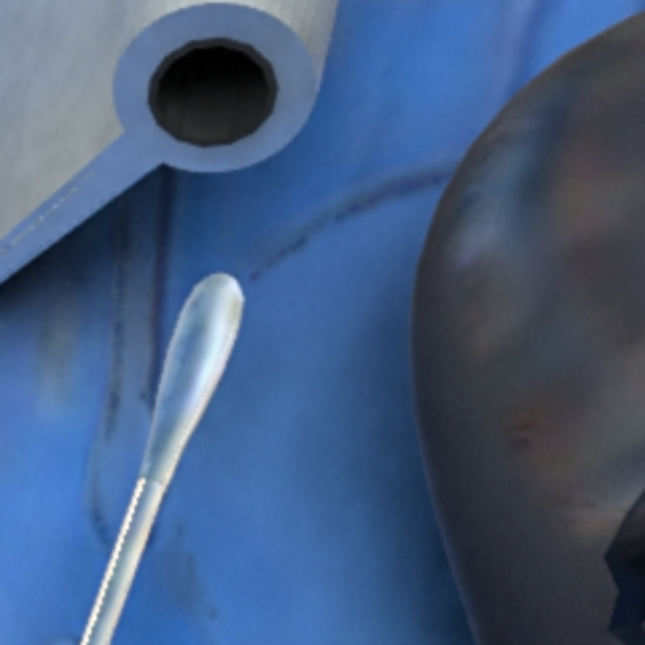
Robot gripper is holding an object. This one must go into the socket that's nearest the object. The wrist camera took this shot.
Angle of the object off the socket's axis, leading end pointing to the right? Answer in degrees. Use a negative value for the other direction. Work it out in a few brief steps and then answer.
Leading end at (224, 280)
20 mm back along its center line: (128, 551)
If it were straight, that would be at (163, 558)
The difference has a component of 36.2 px to the left
At about 13.26 px/mm, that's 36.2 / 13.26 = 2.7 mm
Its tail end leans asin(2.7 / 20) = 8° that way, so its leading end points to the right
So: 8

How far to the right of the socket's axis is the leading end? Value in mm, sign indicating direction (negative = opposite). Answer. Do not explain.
3.5

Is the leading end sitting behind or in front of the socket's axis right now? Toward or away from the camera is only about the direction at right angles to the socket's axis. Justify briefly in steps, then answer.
Leading end at (224, 280), socket at (211, 96)
Gap along the axis ≈ 5.9 mm
Pushed straight in, it lands at (242, 195)
Its miss has a component of 96.7 px away from the viewer
Scale that way ≈ 11.67 px/mm
Offset = 96.7 / 11.67 = 8.3 mm
So: Behind

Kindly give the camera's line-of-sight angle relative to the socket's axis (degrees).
52
